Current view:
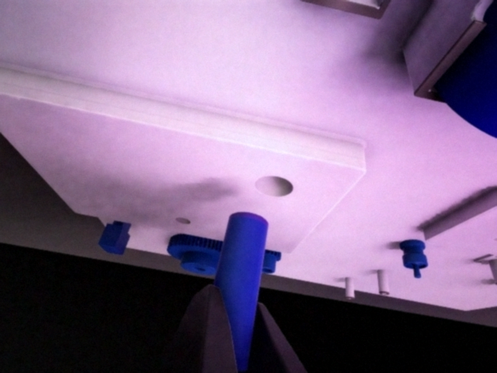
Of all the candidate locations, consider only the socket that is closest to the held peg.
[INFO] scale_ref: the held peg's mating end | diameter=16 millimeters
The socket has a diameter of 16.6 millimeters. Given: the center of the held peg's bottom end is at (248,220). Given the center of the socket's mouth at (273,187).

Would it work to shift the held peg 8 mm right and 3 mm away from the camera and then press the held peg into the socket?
Yes. It's already straight, so go ahead.
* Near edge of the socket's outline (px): (275,176)
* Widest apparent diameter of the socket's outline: 38 px
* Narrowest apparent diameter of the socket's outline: 20 px
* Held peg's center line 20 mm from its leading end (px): (239,270)
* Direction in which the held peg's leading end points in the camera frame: [0.18, -0.84, 0.52]
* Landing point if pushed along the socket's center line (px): (255,181)
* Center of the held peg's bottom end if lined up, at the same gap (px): (269,226)
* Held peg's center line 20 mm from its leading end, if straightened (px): (241,270)
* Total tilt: 2 degrees
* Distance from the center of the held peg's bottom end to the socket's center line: 9 mm
